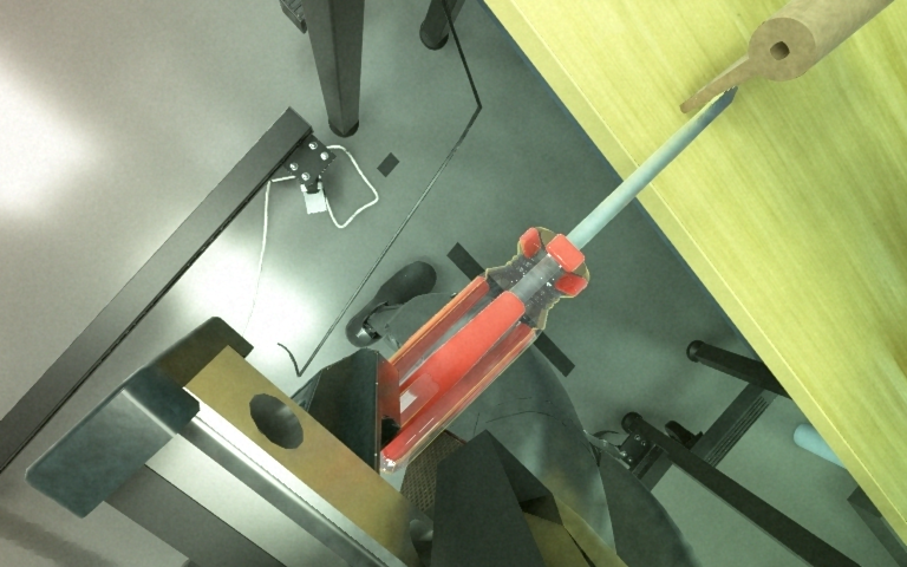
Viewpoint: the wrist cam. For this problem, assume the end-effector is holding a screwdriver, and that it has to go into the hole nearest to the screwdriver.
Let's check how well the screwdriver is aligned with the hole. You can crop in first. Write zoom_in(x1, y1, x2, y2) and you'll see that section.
zoom_in(650, 0, 810, 160)
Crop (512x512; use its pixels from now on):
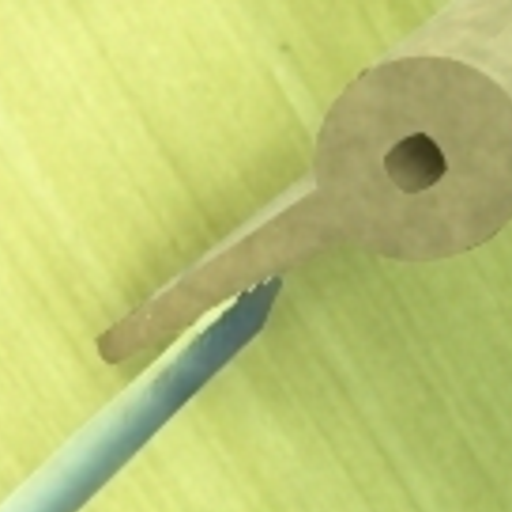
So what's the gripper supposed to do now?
Tilt the screwdriver's tail end 4.7° up in the image, pivoting on its leading end. Then guide it straight in.
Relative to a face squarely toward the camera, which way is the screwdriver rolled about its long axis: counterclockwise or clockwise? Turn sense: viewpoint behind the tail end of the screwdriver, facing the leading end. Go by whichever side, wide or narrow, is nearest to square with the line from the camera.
clockwise
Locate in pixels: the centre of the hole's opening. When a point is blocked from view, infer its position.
[414, 163]
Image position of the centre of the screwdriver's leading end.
[274, 281]
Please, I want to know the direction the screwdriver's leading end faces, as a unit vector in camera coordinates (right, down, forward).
[0.73, -0.67, 0.12]
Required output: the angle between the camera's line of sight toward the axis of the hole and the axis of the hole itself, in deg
40.6
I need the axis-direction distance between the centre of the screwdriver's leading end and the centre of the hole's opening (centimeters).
2.07
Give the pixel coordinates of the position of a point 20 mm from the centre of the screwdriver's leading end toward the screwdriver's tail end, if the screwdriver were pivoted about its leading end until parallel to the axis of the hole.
[131, 395]
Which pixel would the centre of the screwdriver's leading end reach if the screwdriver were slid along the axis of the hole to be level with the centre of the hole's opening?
[418, 166]
